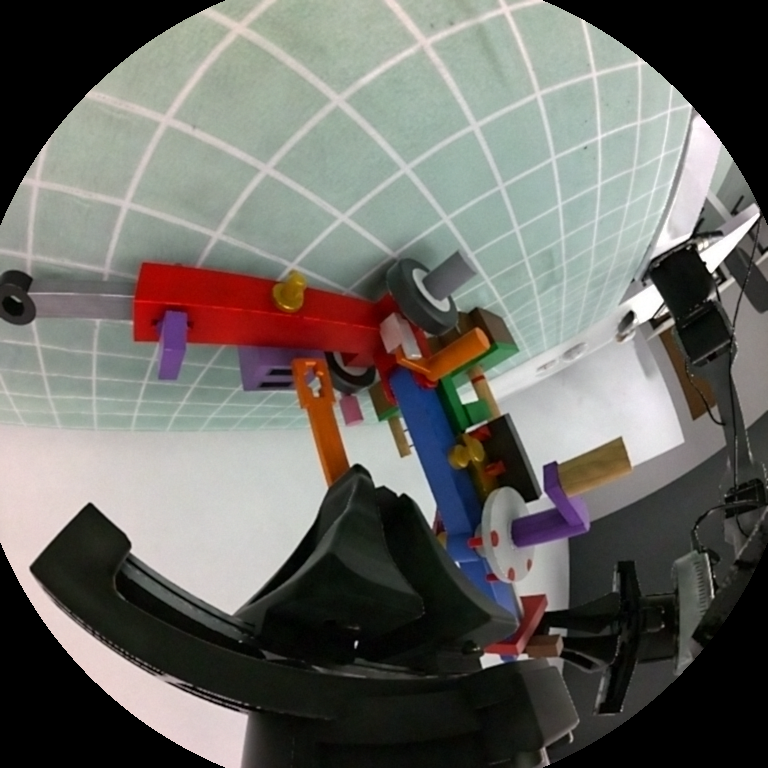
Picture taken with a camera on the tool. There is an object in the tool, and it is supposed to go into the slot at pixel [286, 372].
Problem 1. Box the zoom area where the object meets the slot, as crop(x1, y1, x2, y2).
crop(180, 270, 360, 450)
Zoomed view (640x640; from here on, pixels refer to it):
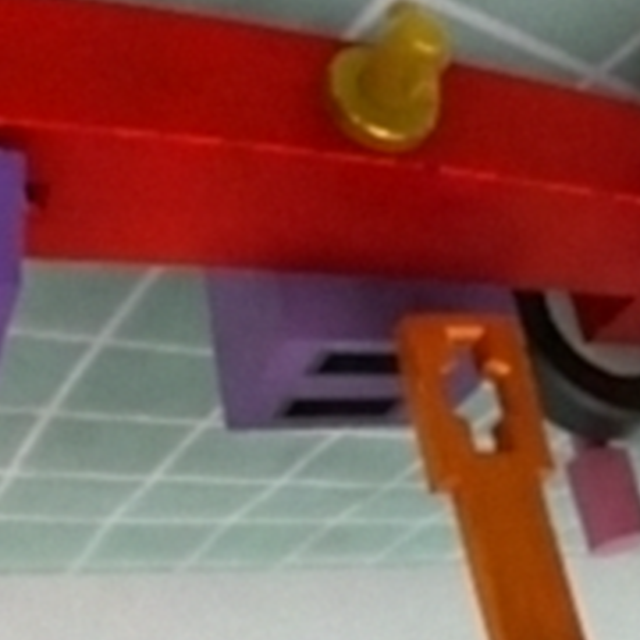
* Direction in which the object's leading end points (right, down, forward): [-0.31, -0.90, 0.31]
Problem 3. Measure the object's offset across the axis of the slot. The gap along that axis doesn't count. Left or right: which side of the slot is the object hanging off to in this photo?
right
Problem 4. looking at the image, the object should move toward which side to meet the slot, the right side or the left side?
the left side
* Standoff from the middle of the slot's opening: 2.9 mm
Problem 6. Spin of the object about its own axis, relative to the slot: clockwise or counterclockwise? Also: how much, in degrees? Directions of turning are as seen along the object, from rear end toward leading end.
Counterclockwise, 5°
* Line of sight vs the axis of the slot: 65°
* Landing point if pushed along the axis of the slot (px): [451, 306]
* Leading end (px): [455, 323]
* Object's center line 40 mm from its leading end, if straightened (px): [527, 586]
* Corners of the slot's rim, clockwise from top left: [329, 352], [443, 354], [423, 374], [313, 374]
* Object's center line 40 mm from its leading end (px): [522, 587]
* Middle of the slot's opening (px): [378, 364]
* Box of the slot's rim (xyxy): [313, 352, 443, 374]
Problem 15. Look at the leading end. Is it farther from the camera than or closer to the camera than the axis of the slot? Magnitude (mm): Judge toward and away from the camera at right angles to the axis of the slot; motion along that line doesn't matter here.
Closer, 13.5 mm
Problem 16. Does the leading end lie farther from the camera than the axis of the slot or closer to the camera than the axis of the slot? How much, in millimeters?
Closer, 13.5 mm
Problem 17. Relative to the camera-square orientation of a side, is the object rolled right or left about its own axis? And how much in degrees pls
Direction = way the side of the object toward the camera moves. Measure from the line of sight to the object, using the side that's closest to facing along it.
Right, 30°
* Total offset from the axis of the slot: 18.6 mm
